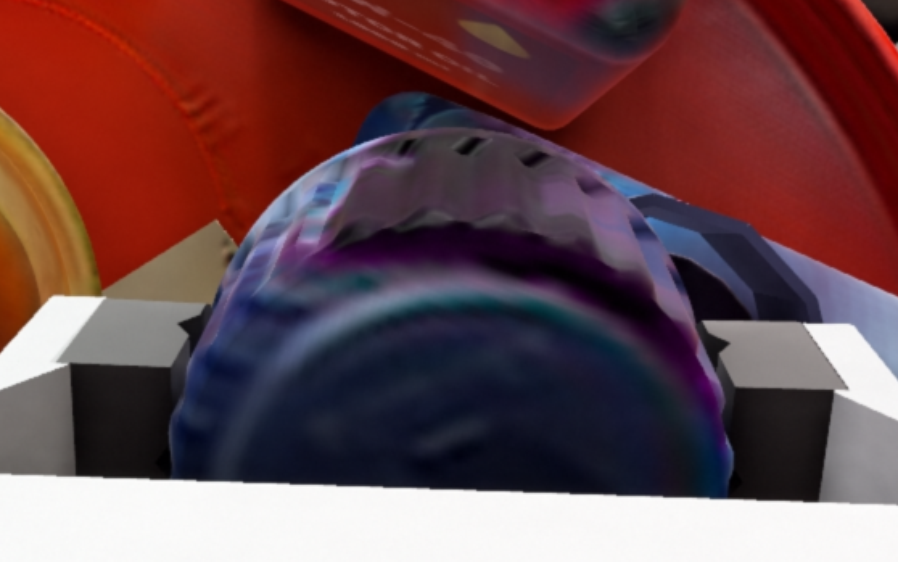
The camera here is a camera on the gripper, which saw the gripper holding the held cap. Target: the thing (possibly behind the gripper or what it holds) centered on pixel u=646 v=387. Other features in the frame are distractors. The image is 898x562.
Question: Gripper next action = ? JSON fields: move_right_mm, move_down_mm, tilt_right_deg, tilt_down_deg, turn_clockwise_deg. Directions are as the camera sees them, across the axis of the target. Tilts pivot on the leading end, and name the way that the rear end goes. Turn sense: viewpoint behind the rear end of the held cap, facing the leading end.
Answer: {"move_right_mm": 21.4, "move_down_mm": 4.0, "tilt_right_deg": 1, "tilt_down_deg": -16, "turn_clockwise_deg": 0}
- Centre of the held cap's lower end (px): (452, 363)
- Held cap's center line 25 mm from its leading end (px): (450, 485)
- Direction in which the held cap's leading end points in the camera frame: [-0.01, -0.24, 0.97]
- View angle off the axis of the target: 12°
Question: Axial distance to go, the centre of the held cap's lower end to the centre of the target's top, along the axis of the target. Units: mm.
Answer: Can't tell exactly when looking along the axis: roughly 0 to 13 mm. A side view would help.
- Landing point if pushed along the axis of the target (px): (452, 352)
